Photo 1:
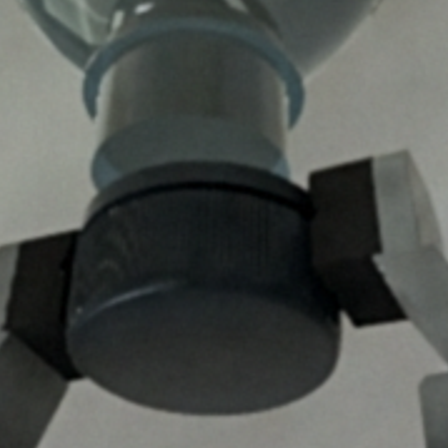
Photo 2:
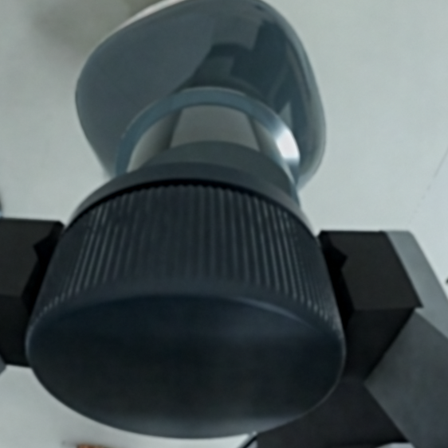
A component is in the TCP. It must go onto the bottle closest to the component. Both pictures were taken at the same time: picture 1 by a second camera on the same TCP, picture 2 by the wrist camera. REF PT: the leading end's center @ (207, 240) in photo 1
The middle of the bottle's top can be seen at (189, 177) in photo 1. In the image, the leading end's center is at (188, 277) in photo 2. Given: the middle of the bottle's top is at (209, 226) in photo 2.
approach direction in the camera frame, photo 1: [0.03, -0.70, 0.72]

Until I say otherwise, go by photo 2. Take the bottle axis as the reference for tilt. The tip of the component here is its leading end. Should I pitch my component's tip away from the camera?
Yes.
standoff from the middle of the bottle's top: 12.4 mm
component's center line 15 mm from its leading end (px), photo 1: (204, 332)
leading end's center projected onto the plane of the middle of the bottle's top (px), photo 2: (190, 226)
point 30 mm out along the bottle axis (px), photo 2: (213, 381)
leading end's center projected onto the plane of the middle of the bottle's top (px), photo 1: (208, 173)
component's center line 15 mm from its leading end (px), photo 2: (184, 365)

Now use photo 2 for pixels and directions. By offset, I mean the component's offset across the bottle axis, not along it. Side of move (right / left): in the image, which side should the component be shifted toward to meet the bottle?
Right

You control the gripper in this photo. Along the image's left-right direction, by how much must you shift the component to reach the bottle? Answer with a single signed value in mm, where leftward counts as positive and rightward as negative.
-3.3 mm
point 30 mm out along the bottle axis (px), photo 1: (183, 355)

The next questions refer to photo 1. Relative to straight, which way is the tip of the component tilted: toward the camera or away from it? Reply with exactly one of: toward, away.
away

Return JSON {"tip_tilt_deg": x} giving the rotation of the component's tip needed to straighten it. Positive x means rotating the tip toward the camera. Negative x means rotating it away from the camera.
{"tip_tilt_deg": 2}
